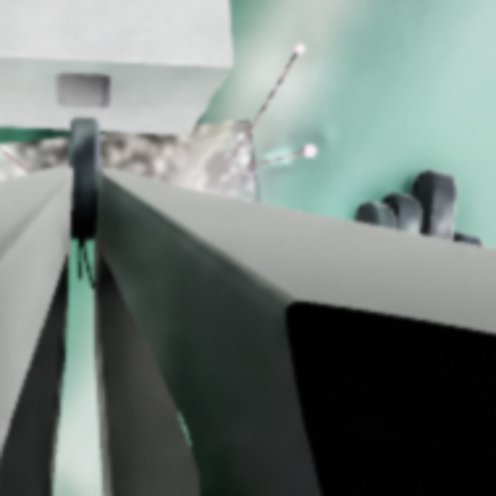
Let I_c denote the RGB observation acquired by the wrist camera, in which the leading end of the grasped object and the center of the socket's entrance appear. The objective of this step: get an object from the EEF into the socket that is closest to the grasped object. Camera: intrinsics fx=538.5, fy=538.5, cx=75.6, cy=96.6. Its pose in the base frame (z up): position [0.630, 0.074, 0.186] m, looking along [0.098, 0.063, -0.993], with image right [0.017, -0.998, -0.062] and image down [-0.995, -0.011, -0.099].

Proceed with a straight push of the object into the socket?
Not yet. Swing the object's back end 20° further from the camera, pivoting on its leading end. Shift the object 1.9 mm further from the camera. Then push it straight in.
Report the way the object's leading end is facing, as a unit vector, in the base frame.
[0.80, 0.02, -0.61]
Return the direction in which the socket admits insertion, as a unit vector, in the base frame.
[0.96, -0.02, -0.30]
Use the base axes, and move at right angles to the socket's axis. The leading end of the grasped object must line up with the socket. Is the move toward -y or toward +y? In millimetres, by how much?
+y, 0.6 mm
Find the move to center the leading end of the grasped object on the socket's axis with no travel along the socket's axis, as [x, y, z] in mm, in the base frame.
[-0.5, 0.6, -1.8]
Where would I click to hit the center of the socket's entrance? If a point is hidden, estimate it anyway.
(83, 92)
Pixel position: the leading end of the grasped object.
(84, 125)
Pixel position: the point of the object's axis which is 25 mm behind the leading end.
(82, 255)
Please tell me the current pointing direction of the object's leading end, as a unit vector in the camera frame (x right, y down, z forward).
[0.03, -0.73, 0.68]
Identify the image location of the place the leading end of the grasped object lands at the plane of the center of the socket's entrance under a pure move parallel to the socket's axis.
(86, 88)
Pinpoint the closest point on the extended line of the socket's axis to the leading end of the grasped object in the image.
(82, 128)
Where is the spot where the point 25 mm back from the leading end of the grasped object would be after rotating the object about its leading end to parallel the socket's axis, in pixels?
(78, 271)
